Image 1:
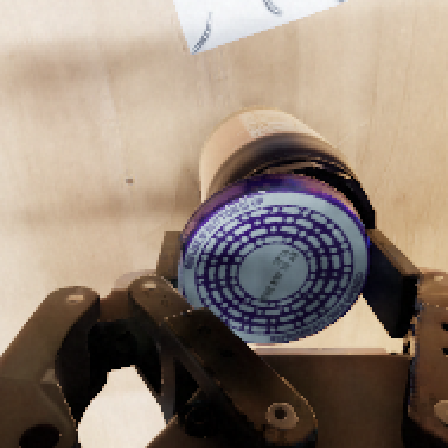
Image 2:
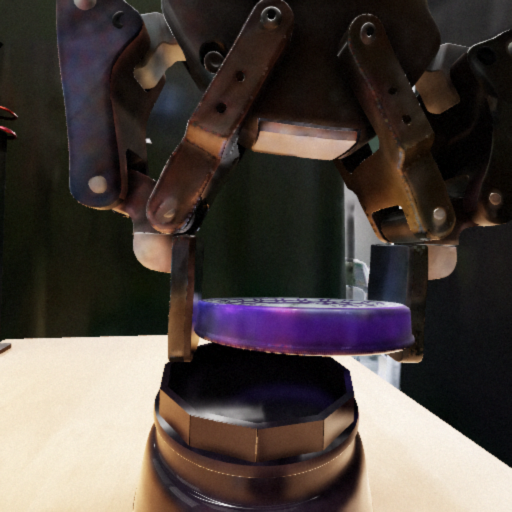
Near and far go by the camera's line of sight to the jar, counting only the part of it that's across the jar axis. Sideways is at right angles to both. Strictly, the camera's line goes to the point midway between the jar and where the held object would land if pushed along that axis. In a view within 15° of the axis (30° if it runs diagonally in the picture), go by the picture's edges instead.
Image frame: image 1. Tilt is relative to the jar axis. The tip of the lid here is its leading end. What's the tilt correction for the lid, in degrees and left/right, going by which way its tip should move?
3° left
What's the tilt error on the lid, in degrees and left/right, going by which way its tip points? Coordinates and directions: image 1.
3° right
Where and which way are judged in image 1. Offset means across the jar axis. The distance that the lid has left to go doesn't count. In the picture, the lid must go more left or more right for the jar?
More right
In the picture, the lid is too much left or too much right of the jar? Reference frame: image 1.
Too much left
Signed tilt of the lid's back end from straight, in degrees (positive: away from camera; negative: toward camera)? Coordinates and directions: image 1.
+7°
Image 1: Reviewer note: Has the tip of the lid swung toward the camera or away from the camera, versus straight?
The tip has swung 7° toward the camera.
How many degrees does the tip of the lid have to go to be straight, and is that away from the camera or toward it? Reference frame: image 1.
7°, away from the camera
